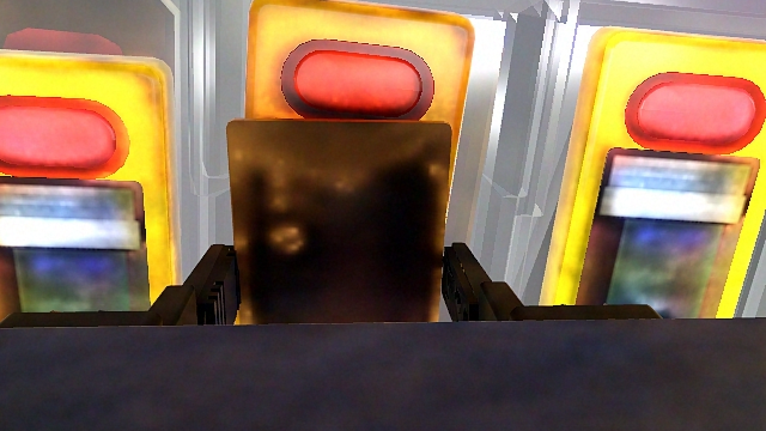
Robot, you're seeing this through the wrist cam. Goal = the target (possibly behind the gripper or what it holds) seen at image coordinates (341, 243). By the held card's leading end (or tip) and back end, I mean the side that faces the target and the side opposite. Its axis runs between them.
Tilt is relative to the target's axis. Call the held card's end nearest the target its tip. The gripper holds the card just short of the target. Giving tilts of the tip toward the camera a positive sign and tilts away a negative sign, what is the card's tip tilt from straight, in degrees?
+3°
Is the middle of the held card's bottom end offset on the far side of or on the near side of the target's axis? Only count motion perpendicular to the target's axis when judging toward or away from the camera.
Far side
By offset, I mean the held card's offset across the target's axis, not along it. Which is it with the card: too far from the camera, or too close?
Too far from the camera, 5.2 mm.
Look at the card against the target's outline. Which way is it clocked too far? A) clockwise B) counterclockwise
B
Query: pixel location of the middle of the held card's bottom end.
(339, 276)
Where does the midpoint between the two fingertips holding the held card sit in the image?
(339, 271)
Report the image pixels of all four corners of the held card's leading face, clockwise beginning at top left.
(226, 117), (451, 120), (431, 404), (245, 406)
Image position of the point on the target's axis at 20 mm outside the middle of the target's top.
(342, 273)
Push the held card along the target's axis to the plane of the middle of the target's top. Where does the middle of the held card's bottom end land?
(339, 260)
